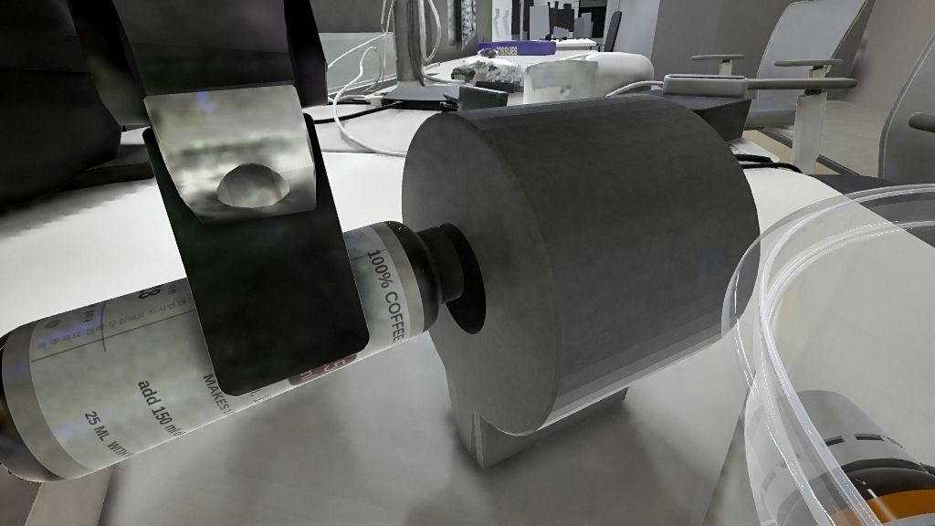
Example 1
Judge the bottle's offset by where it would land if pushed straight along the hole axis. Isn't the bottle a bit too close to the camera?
Yes

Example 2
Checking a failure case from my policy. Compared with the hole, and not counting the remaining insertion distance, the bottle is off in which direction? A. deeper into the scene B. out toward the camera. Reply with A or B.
B

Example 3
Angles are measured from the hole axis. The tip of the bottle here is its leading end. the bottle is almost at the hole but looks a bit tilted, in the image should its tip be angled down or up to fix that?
its tip should be angled down.

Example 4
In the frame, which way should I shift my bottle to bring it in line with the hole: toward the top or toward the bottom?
bottom
